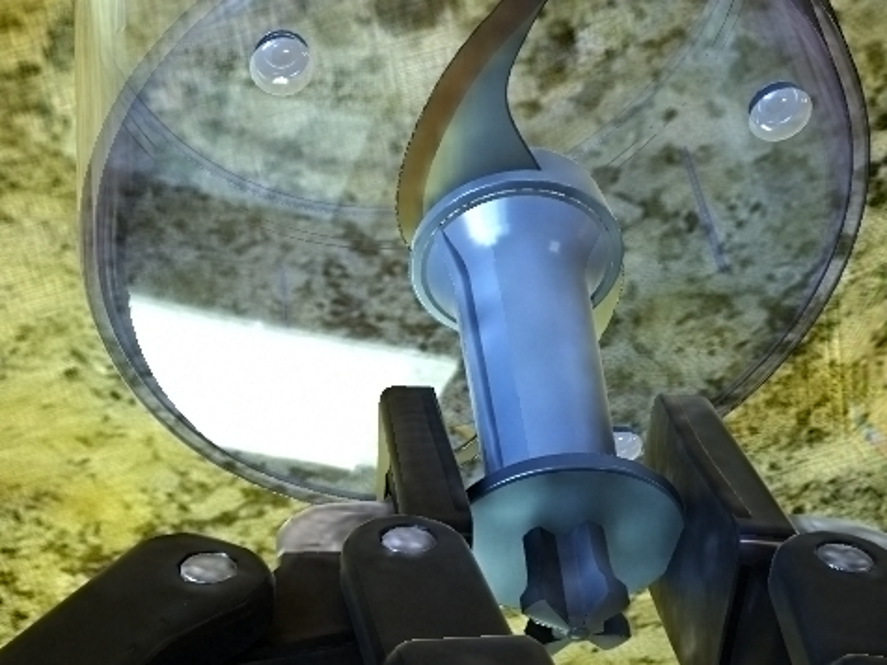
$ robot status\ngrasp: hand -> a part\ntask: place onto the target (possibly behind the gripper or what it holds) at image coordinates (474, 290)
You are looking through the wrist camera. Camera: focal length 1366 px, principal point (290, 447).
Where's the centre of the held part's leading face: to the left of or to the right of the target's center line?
right
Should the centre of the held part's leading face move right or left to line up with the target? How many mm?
left, 7.0 mm
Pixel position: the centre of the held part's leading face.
(508, 220)
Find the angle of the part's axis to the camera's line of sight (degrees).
40 deg
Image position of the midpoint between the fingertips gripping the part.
(539, 459)
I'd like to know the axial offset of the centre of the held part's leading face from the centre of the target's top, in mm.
3.0 mm
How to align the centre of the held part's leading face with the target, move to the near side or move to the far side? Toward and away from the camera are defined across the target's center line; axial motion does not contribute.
far side
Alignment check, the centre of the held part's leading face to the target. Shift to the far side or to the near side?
far side
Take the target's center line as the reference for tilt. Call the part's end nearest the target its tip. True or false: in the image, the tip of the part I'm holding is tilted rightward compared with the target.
True
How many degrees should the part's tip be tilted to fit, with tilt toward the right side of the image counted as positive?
-3°
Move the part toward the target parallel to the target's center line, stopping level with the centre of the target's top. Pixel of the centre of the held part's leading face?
(505, 207)
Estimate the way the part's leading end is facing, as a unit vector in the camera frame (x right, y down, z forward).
[0.00, -0.75, 0.66]
